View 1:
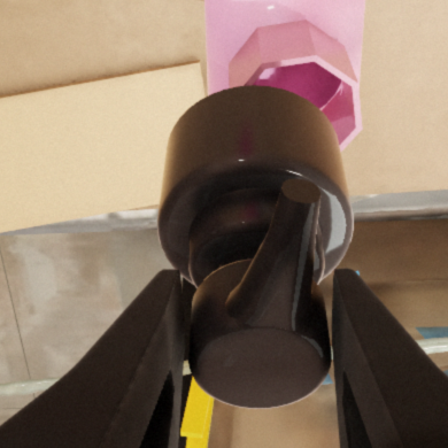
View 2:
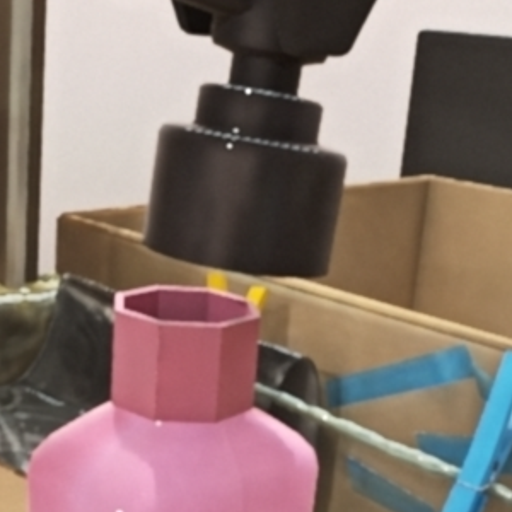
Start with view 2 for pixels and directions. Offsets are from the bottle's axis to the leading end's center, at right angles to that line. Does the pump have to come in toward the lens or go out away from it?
out

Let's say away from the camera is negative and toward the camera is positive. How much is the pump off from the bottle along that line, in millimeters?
+6 mm

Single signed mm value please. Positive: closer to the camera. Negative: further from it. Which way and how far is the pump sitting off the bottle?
6

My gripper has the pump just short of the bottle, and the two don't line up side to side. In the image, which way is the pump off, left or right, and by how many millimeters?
Right, 9 mm

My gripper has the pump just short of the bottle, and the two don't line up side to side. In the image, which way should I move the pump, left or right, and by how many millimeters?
Left, 9 mm

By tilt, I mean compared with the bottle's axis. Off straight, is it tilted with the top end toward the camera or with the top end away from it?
Top away

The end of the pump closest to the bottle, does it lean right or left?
It leans left.
